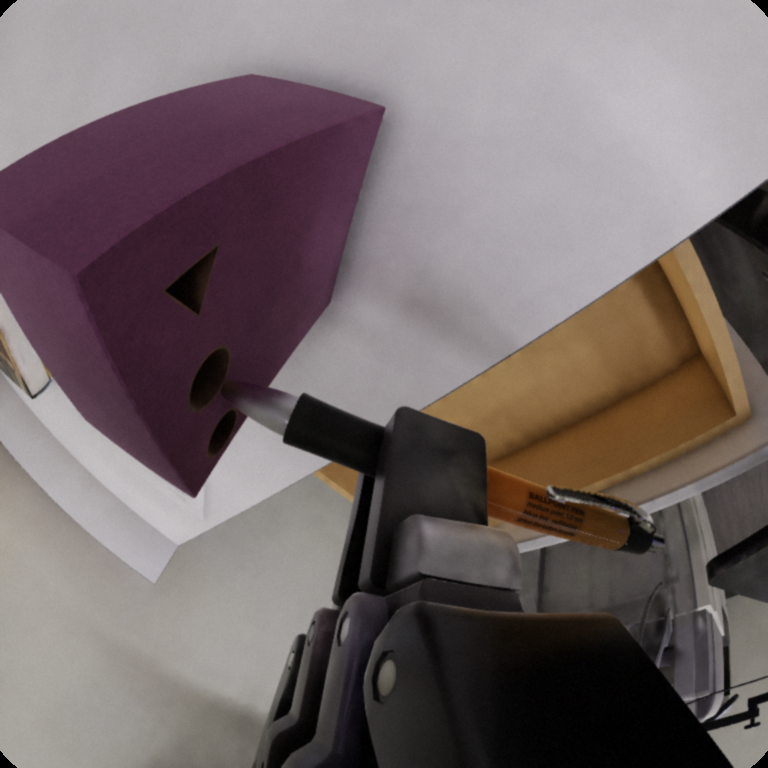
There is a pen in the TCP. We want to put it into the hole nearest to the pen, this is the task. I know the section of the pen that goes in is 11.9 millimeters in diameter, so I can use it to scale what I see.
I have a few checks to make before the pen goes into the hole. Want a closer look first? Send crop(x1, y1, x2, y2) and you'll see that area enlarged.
crop(170, 240, 490, 560)
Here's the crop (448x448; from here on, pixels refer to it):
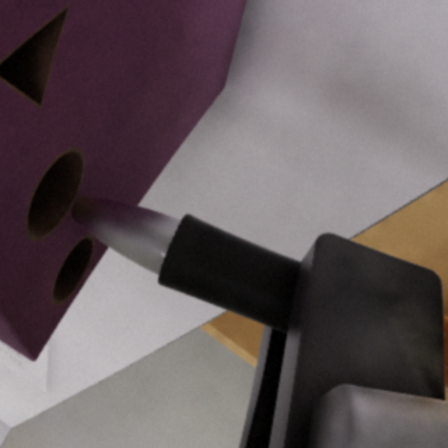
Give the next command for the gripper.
Tilt the pen's rear end 5° toward the bottom of the picture and 5° toward the viewer, pivoting on its leading end. Shift the pen 4.9 mm toward the viewer. Then slide it straight in.
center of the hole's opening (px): [56, 194]
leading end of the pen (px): [75, 206]
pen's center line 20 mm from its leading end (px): [190, 256]
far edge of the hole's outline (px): [71, 203]
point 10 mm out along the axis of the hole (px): [110, 225]
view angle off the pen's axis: 73°
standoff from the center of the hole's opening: 1.7 mm
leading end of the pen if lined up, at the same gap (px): [65, 199]
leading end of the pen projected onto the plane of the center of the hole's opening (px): [66, 201]
